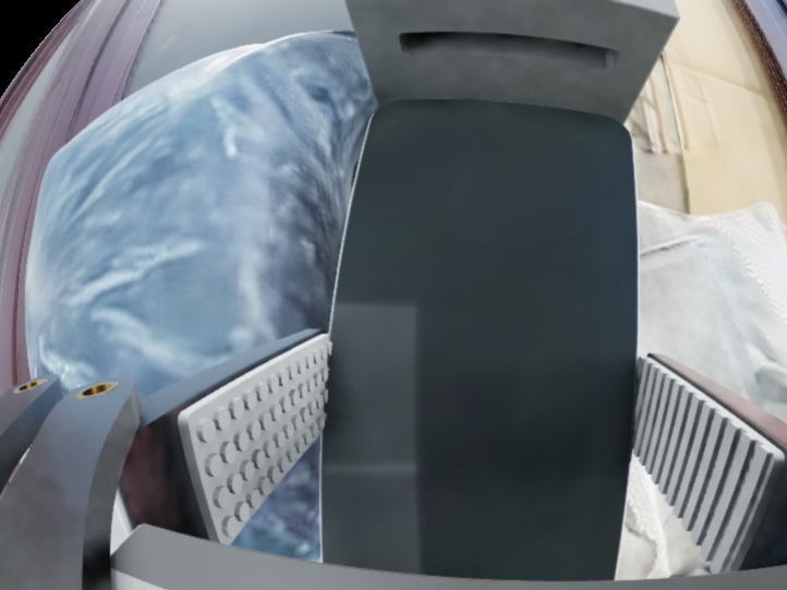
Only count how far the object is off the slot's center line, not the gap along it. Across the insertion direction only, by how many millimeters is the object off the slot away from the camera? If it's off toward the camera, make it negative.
-7.1 mm
